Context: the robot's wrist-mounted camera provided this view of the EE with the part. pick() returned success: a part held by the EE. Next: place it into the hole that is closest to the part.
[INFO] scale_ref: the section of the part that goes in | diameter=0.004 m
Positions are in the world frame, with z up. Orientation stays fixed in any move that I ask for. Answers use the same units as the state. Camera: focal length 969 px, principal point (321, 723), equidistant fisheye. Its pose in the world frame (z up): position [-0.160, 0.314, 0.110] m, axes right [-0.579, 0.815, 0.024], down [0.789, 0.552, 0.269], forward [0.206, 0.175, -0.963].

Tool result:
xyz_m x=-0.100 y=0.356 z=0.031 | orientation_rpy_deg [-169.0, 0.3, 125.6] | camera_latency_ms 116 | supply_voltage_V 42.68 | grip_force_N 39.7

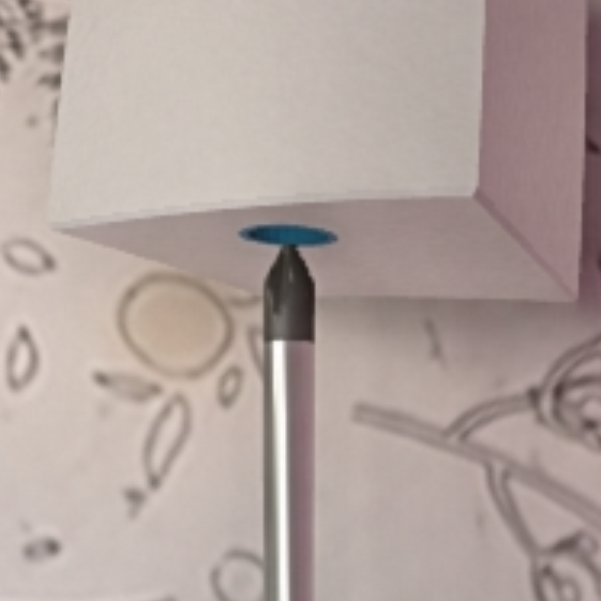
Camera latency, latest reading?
116 ms

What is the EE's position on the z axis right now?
0.031

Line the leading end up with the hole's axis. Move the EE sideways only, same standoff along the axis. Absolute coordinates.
x=-0.100 y=0.356 z=0.028
